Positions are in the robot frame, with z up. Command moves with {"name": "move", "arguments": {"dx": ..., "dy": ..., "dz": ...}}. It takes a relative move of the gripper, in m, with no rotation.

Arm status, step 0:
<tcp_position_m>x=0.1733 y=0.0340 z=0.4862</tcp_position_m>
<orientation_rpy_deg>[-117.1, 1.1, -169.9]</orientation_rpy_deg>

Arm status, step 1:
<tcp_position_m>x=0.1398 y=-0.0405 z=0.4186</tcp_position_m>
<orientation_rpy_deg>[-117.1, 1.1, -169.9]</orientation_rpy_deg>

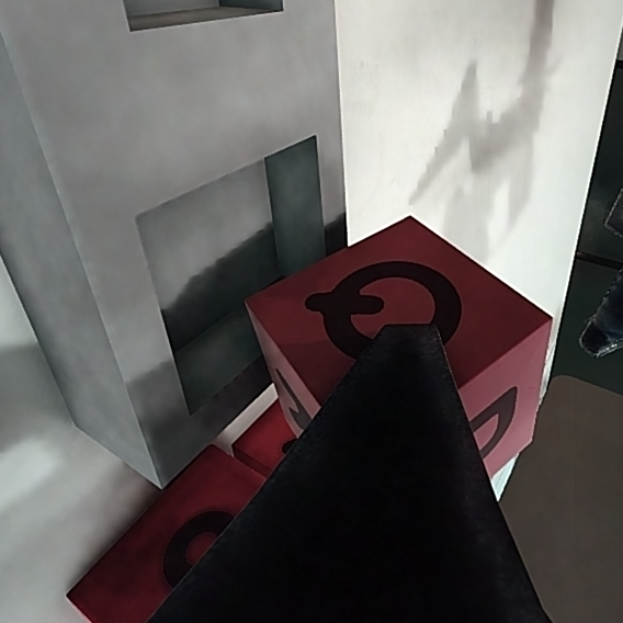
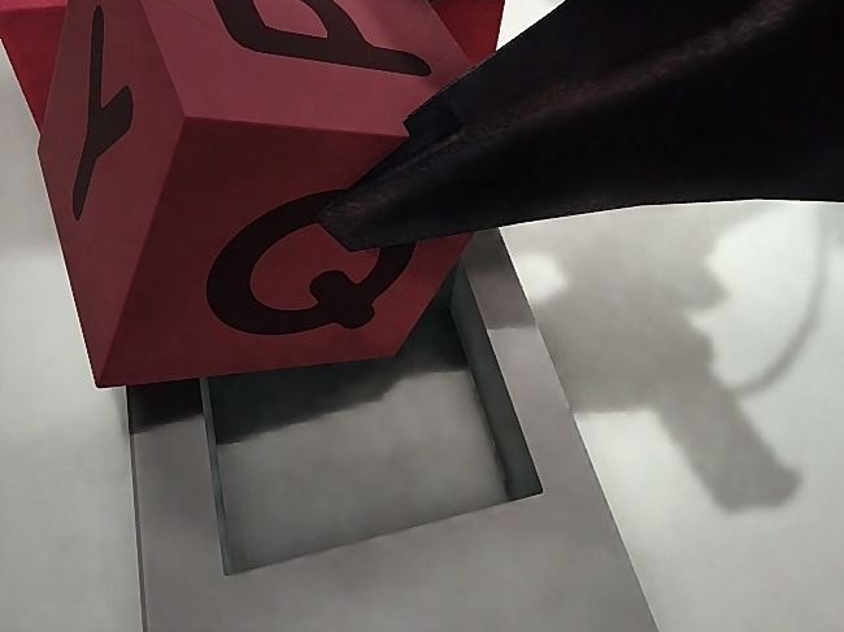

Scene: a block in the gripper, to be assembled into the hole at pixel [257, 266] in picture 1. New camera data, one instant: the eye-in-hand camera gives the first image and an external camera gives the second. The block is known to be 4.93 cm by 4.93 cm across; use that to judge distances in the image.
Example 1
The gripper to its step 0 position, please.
{"name": "move", "arguments": {"dx": 0.0335, "dy": 0.0745, "dz": 0.0676}}

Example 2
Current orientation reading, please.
[-117.1, 1.1, -169.9]
